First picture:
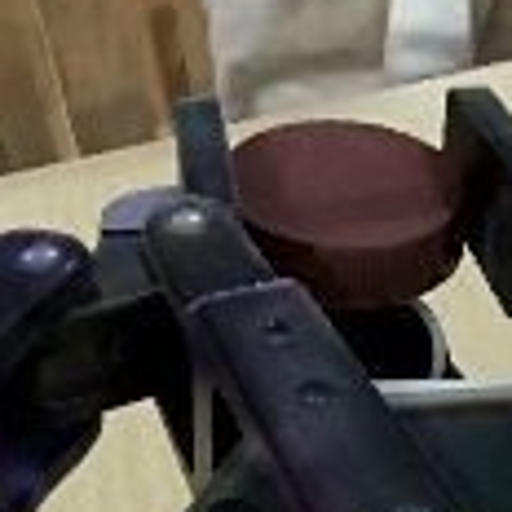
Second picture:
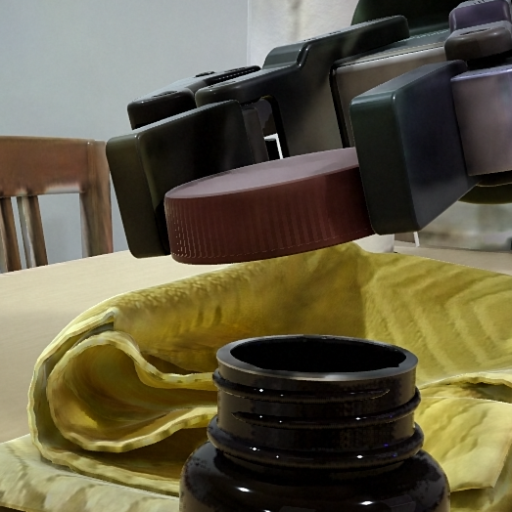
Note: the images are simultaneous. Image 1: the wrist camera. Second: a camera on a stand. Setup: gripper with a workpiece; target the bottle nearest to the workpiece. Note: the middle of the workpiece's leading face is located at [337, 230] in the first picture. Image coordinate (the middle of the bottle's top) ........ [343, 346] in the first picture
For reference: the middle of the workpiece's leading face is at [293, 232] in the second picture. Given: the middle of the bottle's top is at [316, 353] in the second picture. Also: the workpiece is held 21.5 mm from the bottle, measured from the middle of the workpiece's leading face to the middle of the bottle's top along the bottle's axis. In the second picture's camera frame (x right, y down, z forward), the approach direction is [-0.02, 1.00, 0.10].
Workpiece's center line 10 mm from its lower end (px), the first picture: [339, 179]
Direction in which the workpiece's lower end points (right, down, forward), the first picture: [0.01, 0.90, 0.43]
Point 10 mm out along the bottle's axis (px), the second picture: [318, 296]
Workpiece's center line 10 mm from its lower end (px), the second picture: [282, 174]
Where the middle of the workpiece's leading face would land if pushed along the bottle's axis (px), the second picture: [290, 358]
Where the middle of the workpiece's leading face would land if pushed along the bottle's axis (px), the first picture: [347, 317]

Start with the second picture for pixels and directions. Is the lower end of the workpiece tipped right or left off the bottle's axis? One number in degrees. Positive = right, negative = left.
12

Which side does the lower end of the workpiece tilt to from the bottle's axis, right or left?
Right

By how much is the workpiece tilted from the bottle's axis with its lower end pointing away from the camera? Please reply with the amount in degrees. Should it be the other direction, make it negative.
4

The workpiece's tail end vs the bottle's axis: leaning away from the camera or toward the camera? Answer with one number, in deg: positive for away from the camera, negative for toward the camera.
-4

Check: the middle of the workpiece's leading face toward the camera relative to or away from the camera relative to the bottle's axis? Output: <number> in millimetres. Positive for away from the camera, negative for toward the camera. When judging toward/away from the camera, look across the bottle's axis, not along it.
-4.7

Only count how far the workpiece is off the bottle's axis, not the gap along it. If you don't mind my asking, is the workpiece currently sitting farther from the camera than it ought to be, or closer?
closer

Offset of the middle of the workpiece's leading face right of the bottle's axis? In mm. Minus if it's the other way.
-4.4
